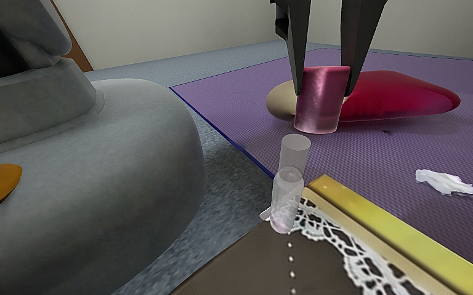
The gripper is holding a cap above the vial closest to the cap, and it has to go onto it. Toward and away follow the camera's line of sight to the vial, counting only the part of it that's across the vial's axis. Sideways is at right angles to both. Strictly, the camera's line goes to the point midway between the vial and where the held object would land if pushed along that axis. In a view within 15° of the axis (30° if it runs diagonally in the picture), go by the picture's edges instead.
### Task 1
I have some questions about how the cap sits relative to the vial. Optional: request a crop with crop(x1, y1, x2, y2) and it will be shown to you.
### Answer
crop(220, 40, 360, 180)
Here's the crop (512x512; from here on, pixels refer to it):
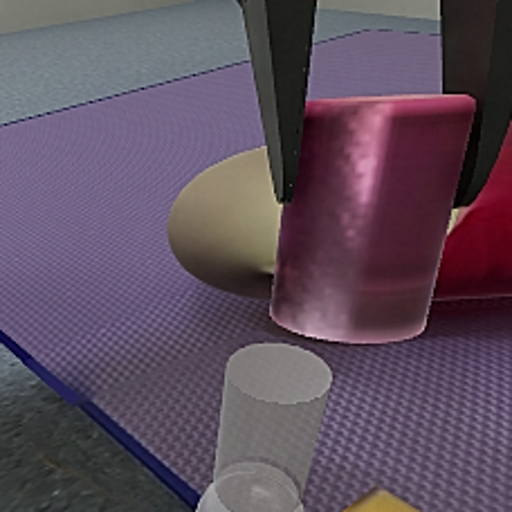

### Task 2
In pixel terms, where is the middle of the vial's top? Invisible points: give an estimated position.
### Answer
x=278, y=371

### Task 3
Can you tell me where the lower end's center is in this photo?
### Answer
x=343, y=317

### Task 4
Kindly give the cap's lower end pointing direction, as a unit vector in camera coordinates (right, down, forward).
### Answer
[0.04, 0.90, 0.44]

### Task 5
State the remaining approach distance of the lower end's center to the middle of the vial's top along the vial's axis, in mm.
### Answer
6 mm

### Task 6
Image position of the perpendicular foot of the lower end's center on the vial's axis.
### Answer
x=285, y=329

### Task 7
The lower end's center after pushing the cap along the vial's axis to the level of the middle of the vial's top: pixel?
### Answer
x=333, y=359

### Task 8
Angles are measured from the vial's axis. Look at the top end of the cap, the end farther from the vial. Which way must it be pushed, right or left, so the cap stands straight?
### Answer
Right

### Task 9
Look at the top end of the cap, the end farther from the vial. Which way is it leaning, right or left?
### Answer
Left

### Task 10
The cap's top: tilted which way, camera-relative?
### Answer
Away from the camera.

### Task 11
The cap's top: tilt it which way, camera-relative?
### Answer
Toward the camera.

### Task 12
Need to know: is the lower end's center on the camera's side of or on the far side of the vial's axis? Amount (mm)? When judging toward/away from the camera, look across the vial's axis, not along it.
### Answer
Far side, 4 mm

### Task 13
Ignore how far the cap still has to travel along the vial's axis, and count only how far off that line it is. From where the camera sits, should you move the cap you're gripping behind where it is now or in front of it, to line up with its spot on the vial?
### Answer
In front
